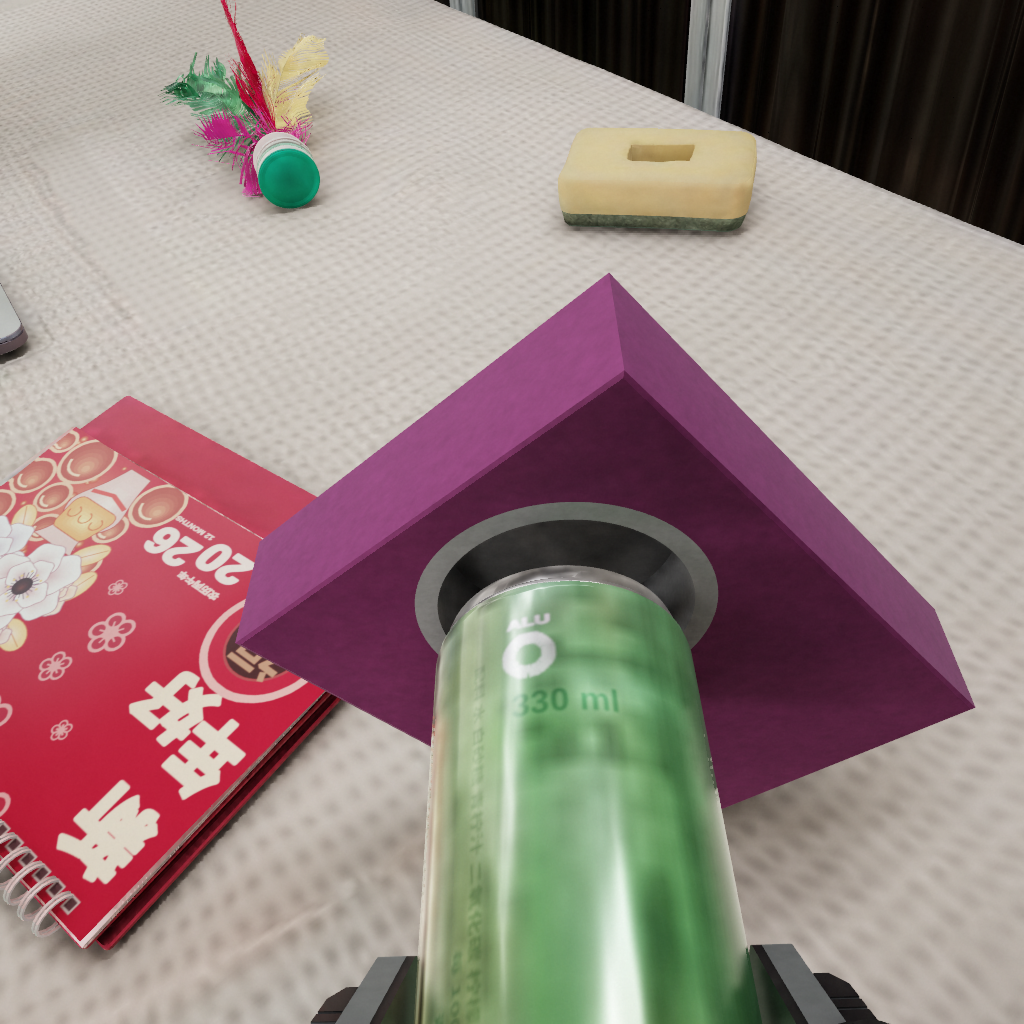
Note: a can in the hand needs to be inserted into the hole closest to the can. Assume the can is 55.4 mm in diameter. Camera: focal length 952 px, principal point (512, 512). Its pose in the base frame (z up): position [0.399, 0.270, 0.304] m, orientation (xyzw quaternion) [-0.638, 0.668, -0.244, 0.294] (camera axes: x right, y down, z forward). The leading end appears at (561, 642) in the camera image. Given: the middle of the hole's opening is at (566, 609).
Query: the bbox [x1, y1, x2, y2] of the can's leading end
[449, 562, 676, 710]
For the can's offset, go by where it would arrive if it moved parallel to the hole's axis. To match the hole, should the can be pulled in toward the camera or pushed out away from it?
Pulled in
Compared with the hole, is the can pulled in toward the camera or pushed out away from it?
Pushed out
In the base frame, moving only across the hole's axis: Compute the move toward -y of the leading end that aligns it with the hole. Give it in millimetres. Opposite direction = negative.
+1.4
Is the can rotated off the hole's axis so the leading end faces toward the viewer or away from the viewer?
Away
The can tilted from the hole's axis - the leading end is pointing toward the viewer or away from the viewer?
Away
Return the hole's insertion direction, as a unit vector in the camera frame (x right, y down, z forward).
[-0.01, -0.71, 0.71]
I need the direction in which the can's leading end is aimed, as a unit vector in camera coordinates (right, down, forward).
[-0.01, -0.67, 0.74]
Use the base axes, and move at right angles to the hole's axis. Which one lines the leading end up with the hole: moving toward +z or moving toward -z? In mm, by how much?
+z, 3.8 mm
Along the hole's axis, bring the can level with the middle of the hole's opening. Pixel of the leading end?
(560, 620)
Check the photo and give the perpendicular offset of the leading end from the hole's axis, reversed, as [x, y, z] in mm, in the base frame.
[0.0, -1.4, 3.8]
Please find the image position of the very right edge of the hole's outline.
(695, 601)
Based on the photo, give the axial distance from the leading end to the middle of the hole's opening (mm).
6.2 mm
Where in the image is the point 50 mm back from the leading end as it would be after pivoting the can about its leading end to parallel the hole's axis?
(574, 858)
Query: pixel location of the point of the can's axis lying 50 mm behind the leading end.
(574, 851)
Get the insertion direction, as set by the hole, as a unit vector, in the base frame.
[1.00, 0.00, 0.00]
